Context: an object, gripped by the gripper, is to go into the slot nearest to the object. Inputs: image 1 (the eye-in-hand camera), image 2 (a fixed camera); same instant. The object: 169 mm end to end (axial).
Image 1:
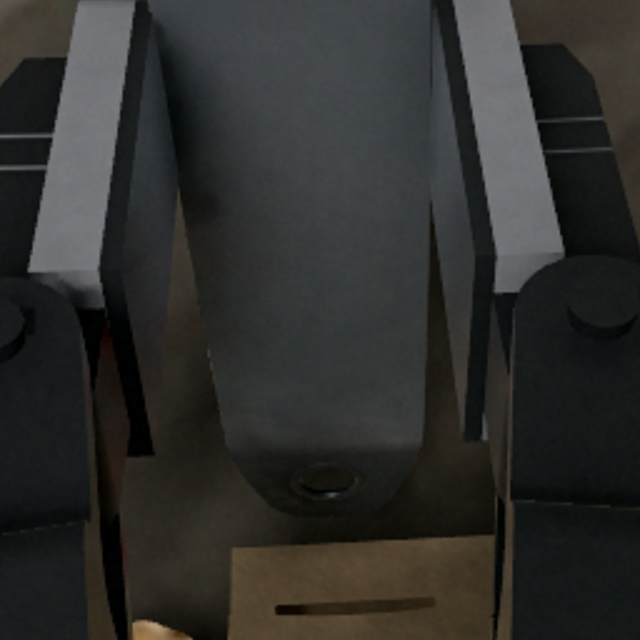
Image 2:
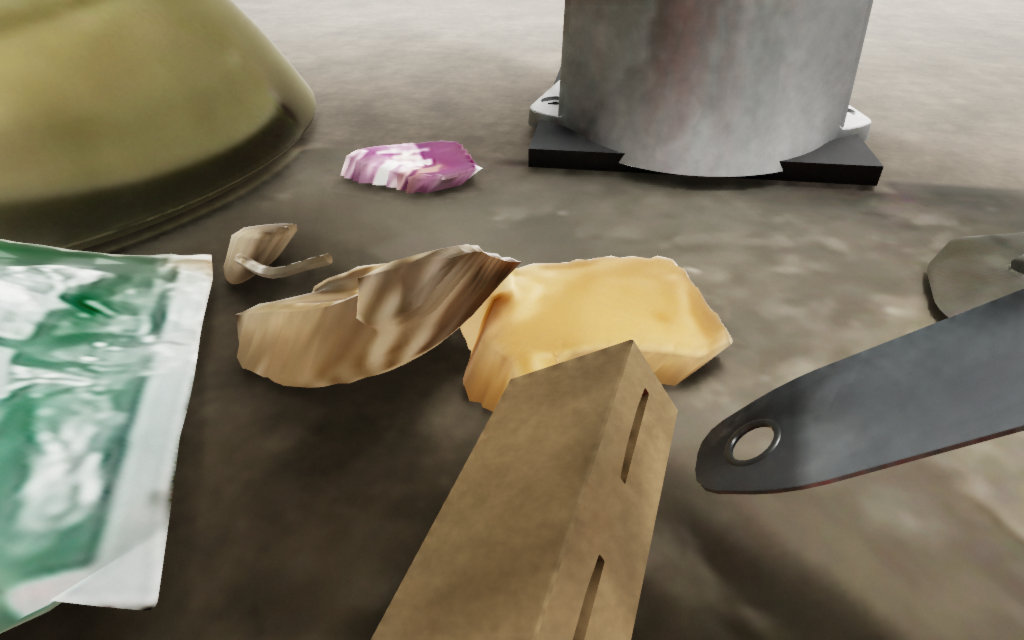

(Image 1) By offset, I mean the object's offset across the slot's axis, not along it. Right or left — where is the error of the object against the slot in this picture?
Left
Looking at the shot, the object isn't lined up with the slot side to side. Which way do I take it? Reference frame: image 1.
Right
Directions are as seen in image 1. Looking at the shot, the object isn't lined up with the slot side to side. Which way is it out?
Left
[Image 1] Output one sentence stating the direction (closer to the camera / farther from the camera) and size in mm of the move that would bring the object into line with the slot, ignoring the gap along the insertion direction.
Move it 12.3 mm closer to the camera.
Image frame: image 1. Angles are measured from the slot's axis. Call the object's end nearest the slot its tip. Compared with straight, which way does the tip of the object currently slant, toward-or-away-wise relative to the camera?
Away from the camera
